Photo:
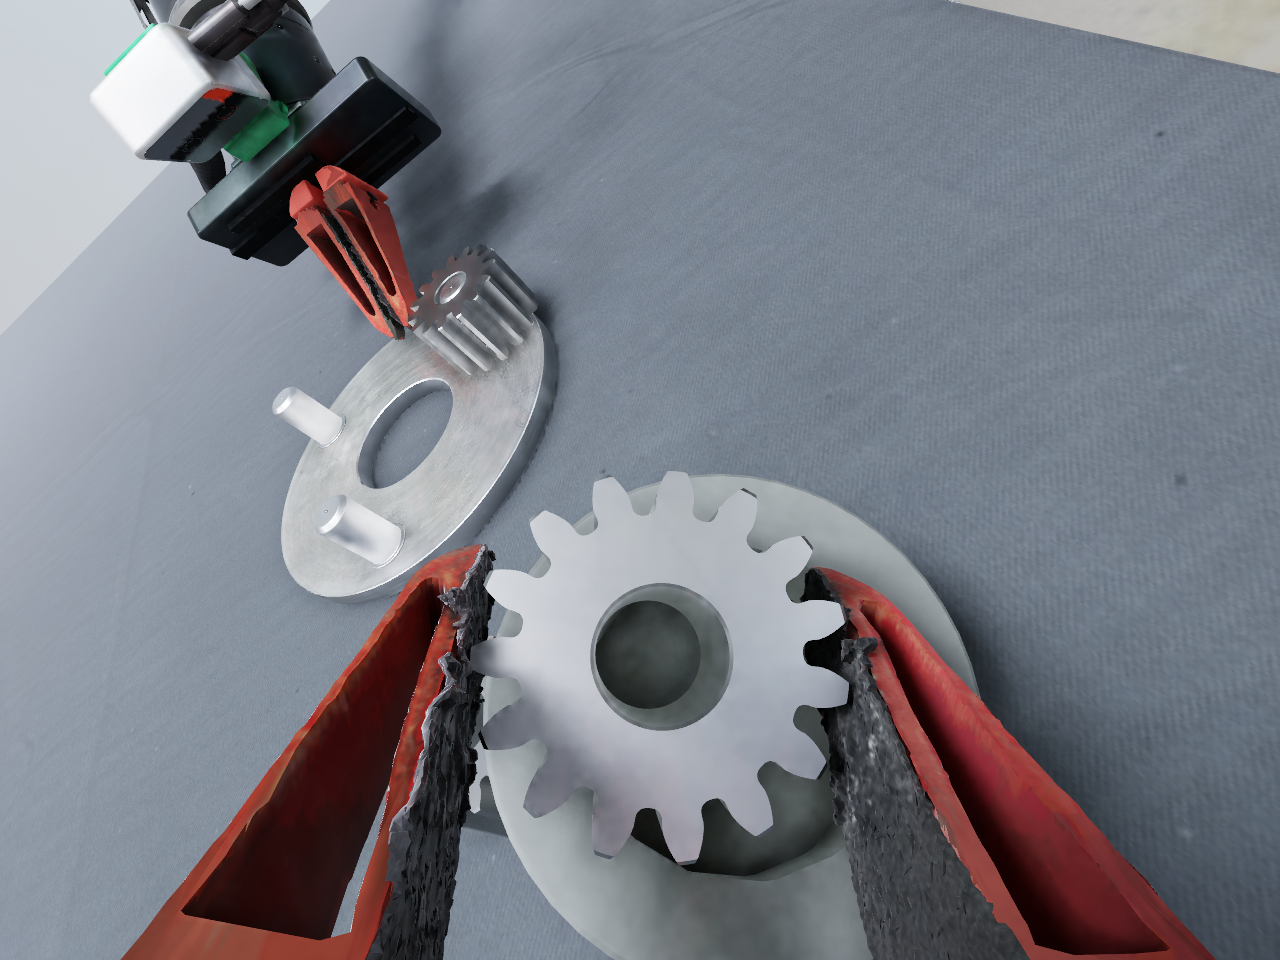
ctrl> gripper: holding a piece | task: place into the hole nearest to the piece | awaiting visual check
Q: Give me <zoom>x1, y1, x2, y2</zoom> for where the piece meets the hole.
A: <zoom>280, 180, 1060, 960</zoom>
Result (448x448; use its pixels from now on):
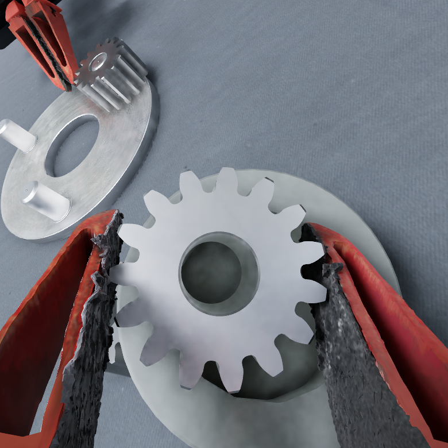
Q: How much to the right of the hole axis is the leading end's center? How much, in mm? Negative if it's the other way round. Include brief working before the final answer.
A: Leading end at (211, 272), hole at (262, 296)
Gap along the axis ≈ 5.5 mm
Pushed straight in, it lands at (210, 276)
Its miss has a component of 51.6 px to the left
Scale that way ≈ 3.85 px/mm
Offset = 51.6 / 3.85 = 13.4 mm
So: -13.4
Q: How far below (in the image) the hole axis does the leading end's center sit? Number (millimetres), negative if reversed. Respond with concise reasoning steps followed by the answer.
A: Leading end at (211, 272), hole at (262, 296)
Gap along the axis ≈ 5.5 mm
Pushed straight in, it lands at (210, 276)
Its miss has a component of 19.4 px toward the top of the picture
Scale that way ≈ 3.93 px/mm
Offset = 19.4 / 3.93 = 4.9 mm
So: -4.9
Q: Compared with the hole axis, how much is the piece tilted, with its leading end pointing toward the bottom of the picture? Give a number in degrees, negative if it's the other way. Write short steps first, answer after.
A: Leading end at (211, 272)
20 mm back along its center line: (217, 272)
If it were straight, that would be at (216, 249)
The difference has a component of 22.1 px toward the bottom of the picture
At about 4.84 px/mm, that's 22.1 / 4.84 = 4.6 mm
Its back end leans asin(4.6 / 20) = 13° that way, so its leading end points toward the top of the picture
So: -13
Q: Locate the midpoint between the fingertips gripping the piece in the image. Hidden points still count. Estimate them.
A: (212, 241)
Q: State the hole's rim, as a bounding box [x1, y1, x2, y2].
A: [168, 209, 354, 402]
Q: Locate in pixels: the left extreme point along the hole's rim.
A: (168, 296)
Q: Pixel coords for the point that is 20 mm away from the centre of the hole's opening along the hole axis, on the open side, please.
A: (277, 280)
